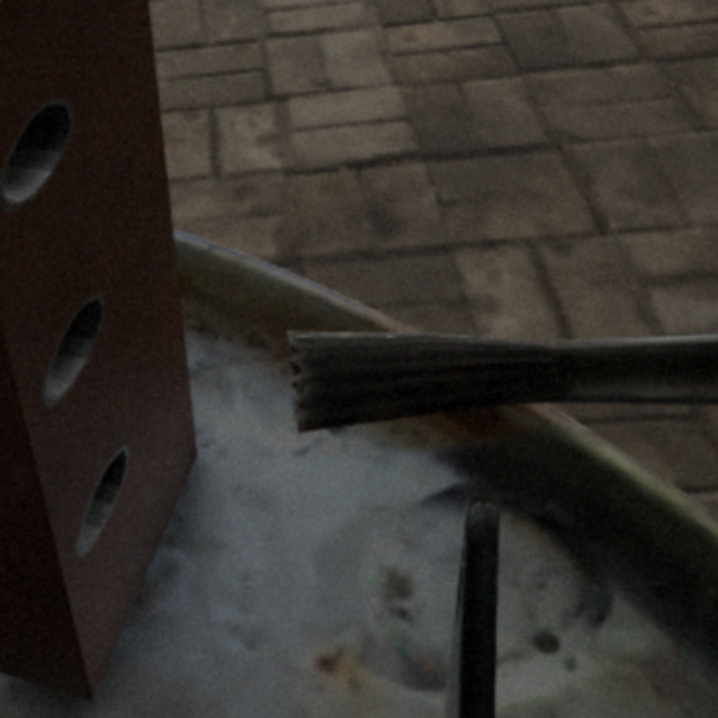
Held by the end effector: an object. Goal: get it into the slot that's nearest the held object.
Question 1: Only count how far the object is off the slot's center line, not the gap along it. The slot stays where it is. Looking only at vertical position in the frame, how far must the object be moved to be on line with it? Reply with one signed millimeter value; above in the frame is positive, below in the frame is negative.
-0.7 mm

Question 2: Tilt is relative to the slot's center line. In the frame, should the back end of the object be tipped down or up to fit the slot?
down

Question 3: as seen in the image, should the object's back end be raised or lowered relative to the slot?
it should be lowered.

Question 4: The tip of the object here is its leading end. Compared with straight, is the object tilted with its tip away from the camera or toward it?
It's tilted with its tip toward the camera.

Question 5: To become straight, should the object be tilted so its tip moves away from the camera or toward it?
It should be tilted so its tip moves away from the camera.

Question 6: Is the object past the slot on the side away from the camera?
No

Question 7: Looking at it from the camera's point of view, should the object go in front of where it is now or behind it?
behind

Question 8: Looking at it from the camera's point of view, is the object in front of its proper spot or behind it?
front
